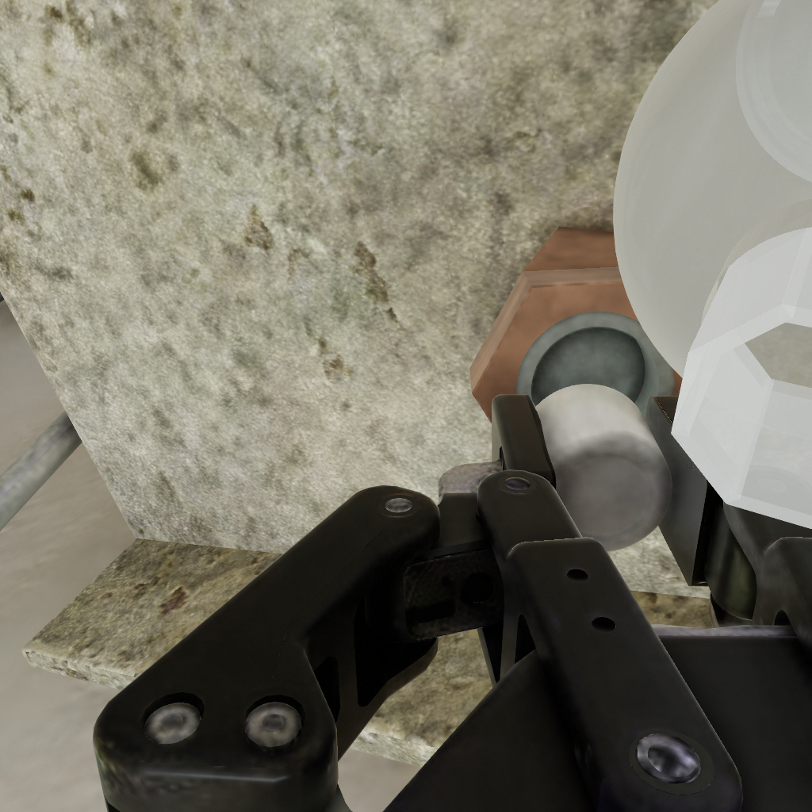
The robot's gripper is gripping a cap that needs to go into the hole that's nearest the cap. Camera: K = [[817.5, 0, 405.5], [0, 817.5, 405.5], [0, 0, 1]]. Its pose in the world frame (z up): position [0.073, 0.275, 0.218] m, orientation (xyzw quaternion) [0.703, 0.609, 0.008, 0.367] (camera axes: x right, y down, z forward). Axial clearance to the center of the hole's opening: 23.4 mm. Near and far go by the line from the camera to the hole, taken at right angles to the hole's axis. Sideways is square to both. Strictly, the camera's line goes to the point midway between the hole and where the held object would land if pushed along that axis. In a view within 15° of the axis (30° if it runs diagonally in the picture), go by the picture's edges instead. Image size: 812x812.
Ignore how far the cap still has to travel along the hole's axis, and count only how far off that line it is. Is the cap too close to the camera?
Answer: No.

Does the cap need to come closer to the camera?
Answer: Yes.
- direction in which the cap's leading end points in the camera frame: [0.04, -0.39, 0.92]

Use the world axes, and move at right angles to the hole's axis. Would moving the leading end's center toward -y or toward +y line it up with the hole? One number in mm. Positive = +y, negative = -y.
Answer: 6
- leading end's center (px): [583, 441]

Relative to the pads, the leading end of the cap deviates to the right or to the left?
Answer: right
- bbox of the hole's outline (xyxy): [531, 327, 659, 448]

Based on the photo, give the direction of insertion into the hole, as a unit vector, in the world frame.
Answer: [0.21, -0.44, -0.87]

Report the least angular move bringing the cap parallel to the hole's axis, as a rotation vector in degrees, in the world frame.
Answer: [-1, -6, 3]

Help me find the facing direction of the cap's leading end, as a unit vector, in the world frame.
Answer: [0.10, -0.43, -0.90]

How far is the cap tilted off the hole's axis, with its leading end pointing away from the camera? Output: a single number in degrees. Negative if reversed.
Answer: -6

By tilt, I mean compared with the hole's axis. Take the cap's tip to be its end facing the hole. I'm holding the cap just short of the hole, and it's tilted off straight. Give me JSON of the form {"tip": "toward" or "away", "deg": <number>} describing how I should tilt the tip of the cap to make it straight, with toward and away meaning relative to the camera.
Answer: {"tip": "away", "deg": 6}
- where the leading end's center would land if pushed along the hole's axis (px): [568, 409]

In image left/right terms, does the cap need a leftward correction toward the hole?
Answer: No

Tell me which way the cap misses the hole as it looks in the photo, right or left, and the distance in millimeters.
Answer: Left, 8 millimeters
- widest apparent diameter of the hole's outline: 129 px
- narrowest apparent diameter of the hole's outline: 120 px
